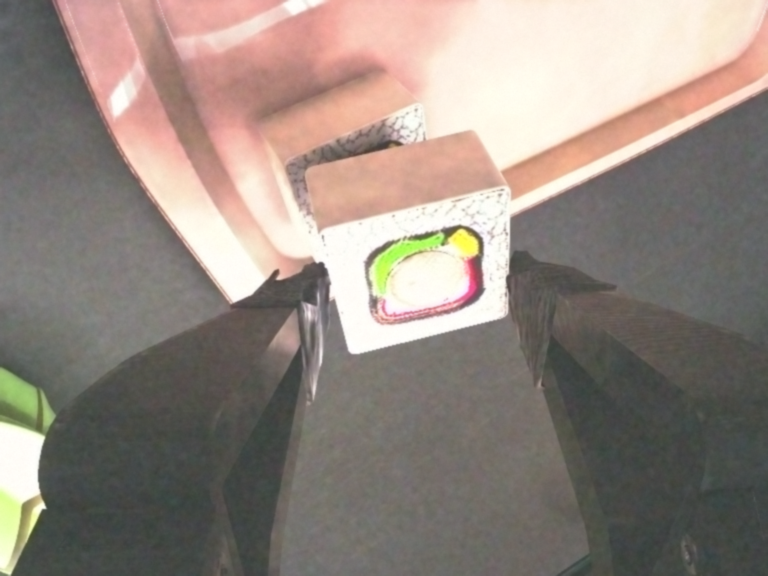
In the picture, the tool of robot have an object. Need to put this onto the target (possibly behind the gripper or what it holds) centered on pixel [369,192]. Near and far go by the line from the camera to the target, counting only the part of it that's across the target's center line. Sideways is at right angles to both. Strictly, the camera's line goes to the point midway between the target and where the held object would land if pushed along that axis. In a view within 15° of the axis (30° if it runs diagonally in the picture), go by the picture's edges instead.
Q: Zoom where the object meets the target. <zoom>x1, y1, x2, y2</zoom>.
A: <zoom>110, 10, 530, 430</zoom>
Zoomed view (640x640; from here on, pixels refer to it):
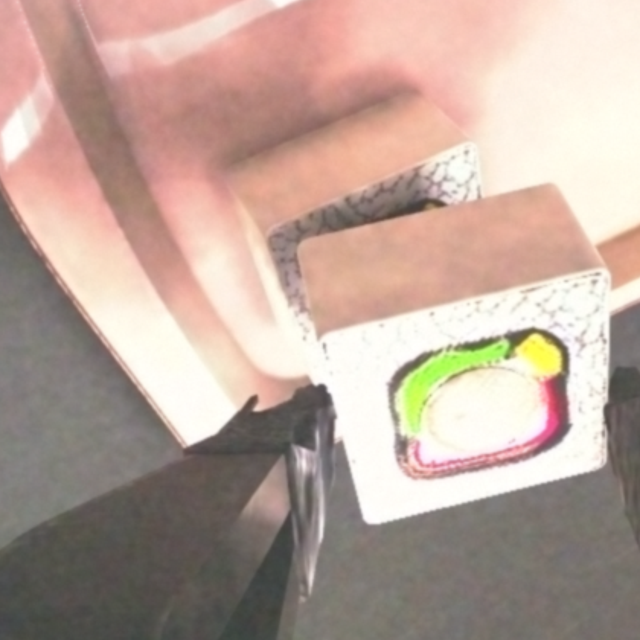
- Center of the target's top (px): [395, 278]
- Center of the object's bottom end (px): [441, 313]
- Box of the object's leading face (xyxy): [293, 176, 563, 429]
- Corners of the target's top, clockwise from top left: [261, 232], [479, 138], [504, 315], [321, 401]
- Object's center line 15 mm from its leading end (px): [466, 379]
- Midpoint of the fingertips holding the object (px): [465, 397]
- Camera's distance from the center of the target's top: 16.9 cm
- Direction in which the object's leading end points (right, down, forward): [-0.21, -0.69, 0.69]
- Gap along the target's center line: 19 mm
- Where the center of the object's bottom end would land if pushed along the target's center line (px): [387, 247]
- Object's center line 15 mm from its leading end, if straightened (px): [490, 373]
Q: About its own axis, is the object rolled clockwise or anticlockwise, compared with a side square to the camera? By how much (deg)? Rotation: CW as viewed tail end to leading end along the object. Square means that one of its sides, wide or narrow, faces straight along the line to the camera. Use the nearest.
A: Clockwise, 10°
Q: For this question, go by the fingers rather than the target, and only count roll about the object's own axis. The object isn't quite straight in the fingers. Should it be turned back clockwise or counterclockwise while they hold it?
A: It should be turned back clockwise, 6 degrees.
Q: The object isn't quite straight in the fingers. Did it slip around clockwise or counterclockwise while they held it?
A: It slipped around counterclockwise, 6 degrees.
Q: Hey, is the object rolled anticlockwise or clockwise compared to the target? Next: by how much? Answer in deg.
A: Clockwise, 3°
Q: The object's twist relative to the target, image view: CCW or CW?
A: CW
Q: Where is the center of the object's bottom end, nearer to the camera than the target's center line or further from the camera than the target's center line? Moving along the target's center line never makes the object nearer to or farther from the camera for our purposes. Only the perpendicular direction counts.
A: Nearer
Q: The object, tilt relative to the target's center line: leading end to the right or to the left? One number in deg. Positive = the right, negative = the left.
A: 12
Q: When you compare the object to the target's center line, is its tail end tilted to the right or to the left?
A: Left
